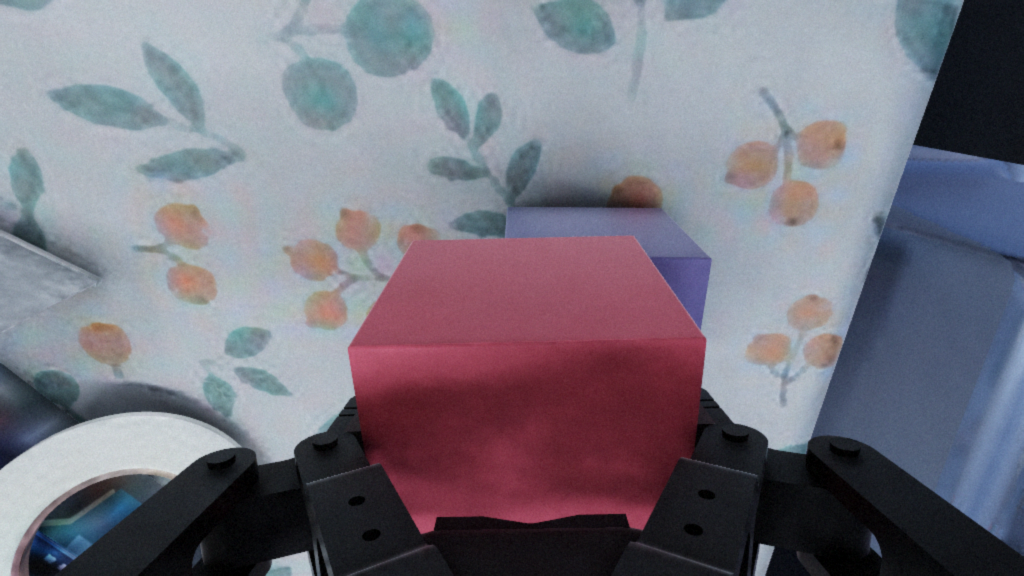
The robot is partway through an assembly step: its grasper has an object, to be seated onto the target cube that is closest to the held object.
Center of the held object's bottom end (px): [525, 337]
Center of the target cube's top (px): [600, 348]
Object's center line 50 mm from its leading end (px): [528, 428]
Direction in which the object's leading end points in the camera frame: [0.01, -0.37, 0.93]
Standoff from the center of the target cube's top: 10.7 mm
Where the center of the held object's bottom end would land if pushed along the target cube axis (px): [524, 323]

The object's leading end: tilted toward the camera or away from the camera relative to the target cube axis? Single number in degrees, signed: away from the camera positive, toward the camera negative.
0

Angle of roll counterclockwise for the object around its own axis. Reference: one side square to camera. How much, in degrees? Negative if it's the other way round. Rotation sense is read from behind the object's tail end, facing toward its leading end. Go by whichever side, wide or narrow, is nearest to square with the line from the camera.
0

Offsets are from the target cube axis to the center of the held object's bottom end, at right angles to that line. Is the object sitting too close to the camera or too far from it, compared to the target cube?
Too close

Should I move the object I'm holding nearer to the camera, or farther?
I should move it farther.

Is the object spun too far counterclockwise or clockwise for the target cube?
Counterclockwise
